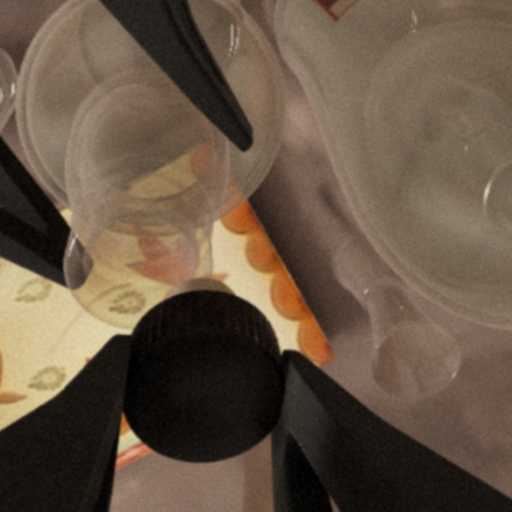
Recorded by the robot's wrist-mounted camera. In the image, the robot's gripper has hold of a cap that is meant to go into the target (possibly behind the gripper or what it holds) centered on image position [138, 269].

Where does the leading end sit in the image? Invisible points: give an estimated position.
(201, 308)
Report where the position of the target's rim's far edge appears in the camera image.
(139, 317)
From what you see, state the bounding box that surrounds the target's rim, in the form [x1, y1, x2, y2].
[81, 218, 195, 317]
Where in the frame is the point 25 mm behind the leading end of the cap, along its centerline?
(204, 391)
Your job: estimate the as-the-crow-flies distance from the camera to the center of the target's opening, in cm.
15.1 cm
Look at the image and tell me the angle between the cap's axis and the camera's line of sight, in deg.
34°
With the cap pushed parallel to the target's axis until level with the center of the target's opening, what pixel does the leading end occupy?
(201, 299)
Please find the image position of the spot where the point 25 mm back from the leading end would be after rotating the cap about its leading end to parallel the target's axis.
(206, 392)
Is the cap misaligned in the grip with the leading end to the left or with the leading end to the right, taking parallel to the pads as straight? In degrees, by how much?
0°
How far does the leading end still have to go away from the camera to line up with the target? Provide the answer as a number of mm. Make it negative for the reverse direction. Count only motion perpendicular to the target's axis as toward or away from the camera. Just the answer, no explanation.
-7.2
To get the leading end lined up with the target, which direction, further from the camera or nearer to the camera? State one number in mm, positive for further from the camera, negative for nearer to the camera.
-7.2
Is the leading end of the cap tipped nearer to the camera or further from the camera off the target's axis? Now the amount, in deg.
0°
